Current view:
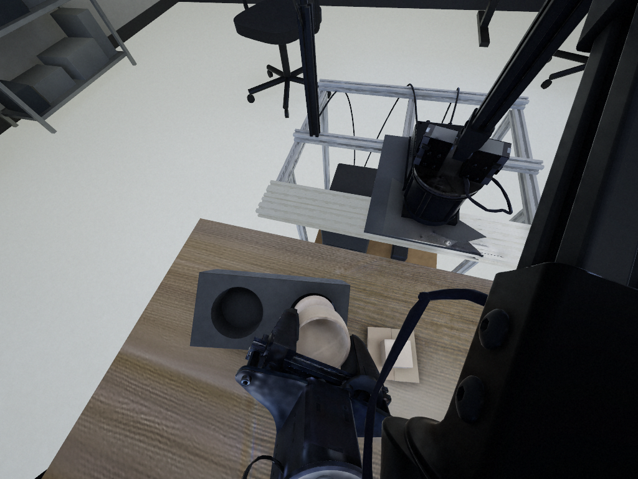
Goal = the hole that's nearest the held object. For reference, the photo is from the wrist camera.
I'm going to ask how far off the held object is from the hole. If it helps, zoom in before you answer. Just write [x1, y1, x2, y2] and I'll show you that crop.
[250, 270, 360, 380]
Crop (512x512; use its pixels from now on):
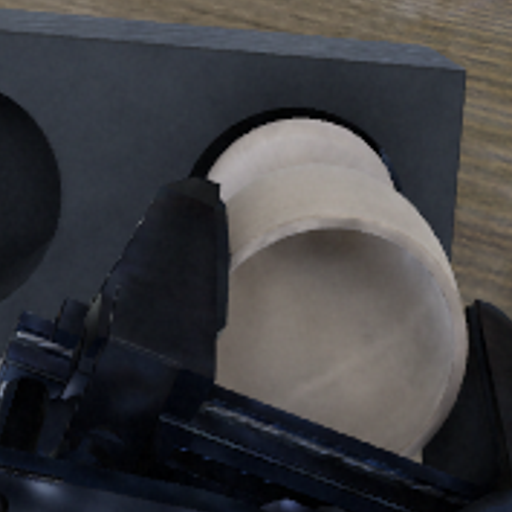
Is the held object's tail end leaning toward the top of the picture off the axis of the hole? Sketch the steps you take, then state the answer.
Leading end at (297, 214)
50 mm back along its center line: (322, 332)
If it were straight, that would be at (315, 291)
The difference has a component of 42.3 px toward the bottom of the picture
At about 6.04 px/mm, that's 42.3 / 6.04 = 7.0 mm
Its tail end leans asin(7.0 / 50) = 8° that way, so its leading end points toward the top of the picture
Answer: no
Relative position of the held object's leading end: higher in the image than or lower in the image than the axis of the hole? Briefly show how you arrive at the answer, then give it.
Leading end at (297, 214), hole at (293, 224)
Gap along the axis ≈ 13.6 mm
Pushed straight in, it lands at (293, 199)
Its miss has a component of 25.7 px toward the top of the picture
Scale that way ≈ 4.51 px/mm
Offset = 25.7 / 4.51 = 5.7 mm
Answer: higher
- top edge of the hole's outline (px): (293, 107)
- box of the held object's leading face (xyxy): [197, 116, 395, 311]
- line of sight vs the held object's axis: 23°
